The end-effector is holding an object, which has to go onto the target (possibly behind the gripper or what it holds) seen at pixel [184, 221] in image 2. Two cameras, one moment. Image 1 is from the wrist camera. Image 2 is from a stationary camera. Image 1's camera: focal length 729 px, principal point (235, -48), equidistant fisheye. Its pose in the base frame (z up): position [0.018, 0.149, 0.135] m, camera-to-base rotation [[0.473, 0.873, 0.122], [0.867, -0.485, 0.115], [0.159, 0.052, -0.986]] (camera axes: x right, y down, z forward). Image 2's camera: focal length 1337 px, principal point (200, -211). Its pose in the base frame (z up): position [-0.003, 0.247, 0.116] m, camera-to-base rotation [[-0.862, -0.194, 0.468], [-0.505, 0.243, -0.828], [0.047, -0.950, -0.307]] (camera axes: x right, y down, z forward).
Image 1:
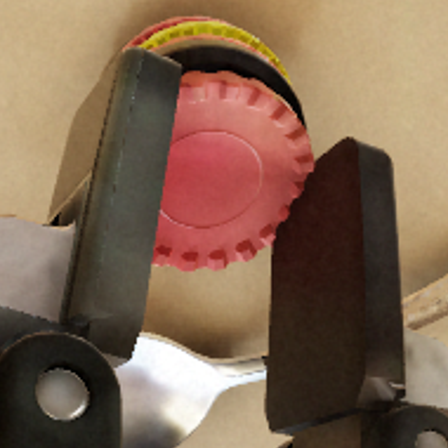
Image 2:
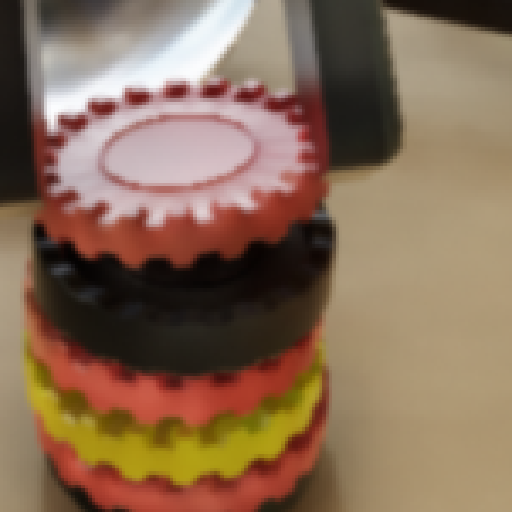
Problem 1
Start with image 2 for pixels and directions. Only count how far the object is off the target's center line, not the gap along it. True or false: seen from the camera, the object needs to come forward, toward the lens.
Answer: True
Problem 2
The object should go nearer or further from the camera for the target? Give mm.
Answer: Nearer, 2.5 mm.
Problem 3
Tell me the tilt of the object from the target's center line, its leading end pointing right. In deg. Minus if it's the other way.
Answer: 7
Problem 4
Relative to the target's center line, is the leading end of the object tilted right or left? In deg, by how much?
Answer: right, 7°
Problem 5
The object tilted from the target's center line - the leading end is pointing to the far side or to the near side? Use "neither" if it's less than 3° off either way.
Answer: near side
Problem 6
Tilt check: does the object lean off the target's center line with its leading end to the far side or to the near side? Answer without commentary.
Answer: near side
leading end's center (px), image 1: (202, 167)
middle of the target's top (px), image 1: (206, 147)
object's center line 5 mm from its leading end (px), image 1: (208, 184)
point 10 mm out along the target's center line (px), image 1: (215, 169)
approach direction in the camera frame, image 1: [-0.16, -0.05, 0.99]
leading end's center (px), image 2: (181, 185)
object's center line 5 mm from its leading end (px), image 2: (177, 141)
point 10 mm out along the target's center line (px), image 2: (188, 137)
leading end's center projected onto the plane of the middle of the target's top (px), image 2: (180, 206)
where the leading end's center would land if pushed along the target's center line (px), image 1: (200, 162)
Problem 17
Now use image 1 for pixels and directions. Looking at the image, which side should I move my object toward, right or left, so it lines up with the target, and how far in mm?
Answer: Right, 1.6 mm
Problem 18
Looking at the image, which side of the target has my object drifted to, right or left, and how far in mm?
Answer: Left, 1.6 mm
